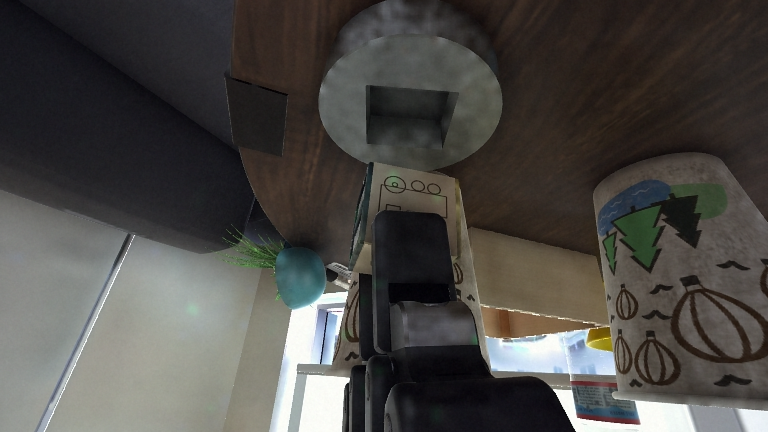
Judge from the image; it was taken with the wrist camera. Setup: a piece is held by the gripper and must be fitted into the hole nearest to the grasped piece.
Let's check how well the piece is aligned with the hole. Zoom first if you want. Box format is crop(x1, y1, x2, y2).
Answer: crop(300, 50, 530, 280)
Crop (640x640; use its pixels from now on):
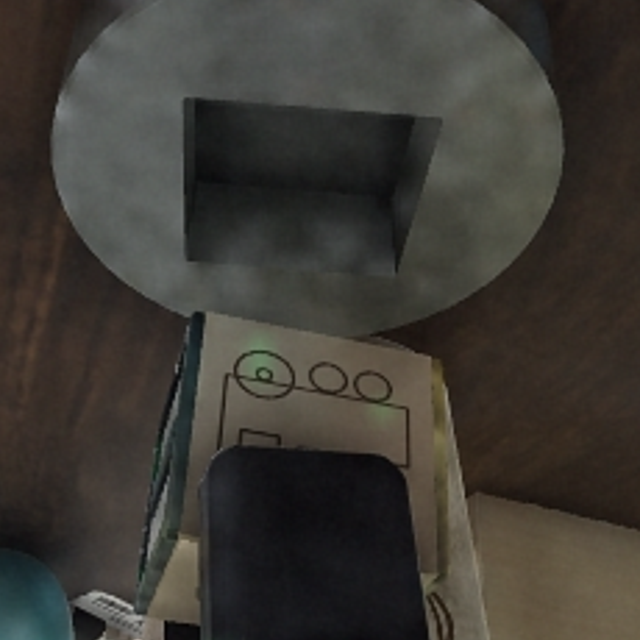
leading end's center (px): (288, 393)
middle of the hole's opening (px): (300, 197)
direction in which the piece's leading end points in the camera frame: [0.08, -0.88, 0.47]
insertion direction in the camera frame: [0.07, -0.89, 0.46]
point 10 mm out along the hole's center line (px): (298, 250)
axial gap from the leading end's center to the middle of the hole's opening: 31.8 mm
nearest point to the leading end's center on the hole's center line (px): (292, 380)
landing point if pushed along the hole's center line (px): (297, 213)
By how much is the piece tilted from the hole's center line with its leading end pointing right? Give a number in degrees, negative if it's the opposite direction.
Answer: 1
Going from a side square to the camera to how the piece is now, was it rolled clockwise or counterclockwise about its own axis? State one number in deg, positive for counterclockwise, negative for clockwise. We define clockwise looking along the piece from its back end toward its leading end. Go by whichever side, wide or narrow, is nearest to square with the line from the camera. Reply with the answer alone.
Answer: -14
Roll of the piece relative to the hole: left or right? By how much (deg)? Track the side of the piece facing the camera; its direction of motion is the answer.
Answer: right, 10°
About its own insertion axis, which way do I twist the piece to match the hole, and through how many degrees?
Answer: Counterclockwise, through 10 degrees.
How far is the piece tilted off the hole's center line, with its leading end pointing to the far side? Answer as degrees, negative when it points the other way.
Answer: 1
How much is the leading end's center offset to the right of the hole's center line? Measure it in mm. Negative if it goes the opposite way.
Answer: -0.4
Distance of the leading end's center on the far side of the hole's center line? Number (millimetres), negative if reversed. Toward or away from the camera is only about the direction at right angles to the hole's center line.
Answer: 3.4
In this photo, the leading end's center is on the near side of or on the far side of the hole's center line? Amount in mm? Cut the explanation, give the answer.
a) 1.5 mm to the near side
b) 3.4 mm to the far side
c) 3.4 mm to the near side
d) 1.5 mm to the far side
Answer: b
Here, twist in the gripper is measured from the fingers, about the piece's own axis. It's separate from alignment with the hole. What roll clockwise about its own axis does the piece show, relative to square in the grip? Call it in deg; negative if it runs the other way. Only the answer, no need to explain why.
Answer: 0
